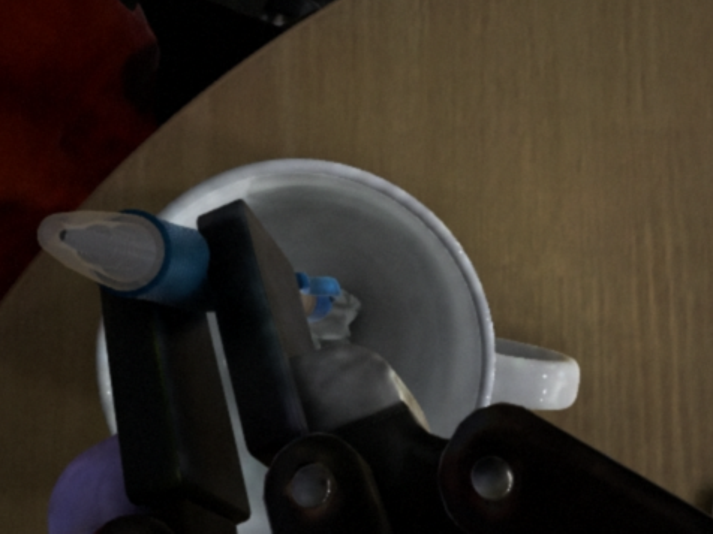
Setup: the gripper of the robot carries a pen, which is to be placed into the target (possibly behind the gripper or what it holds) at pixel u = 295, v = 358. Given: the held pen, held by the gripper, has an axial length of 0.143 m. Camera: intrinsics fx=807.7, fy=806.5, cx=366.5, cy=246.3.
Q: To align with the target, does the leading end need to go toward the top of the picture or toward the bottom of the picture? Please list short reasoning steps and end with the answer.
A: Leading end at [324, 306], target at [295, 358]
Gap along the axis ≈ 23.0 mm
Pushed straight in, it lands at [328, 301]
Its miss has a component of 56.7 px toward the top of the picture
Scale that way ≈ 3.35 px/mm
Offset = 56.7 / 3.35 = 16.9 mm
So: down
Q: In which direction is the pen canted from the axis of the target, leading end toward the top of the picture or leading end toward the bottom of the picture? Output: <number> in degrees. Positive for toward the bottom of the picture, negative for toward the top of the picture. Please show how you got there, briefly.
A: Leading end at [324, 306]
50 mm back along its center line: [281, 295]
If it were straight, that would be at [314, 323]
The difference has a component of 27.2 px toward the top of the picture
At about 4.78 px/mm, that's 27.2 / 4.78 = 5.7 mm
Its rear end leans asin(5.7 / 50) = 7° that way, so its leading end points toward the bottom of the picture
So: 7
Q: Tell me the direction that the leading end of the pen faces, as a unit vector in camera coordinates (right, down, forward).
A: [0.13, 0.12, 0.98]
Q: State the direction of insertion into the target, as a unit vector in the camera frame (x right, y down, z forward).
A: [-0.01, 0.01, 1.00]
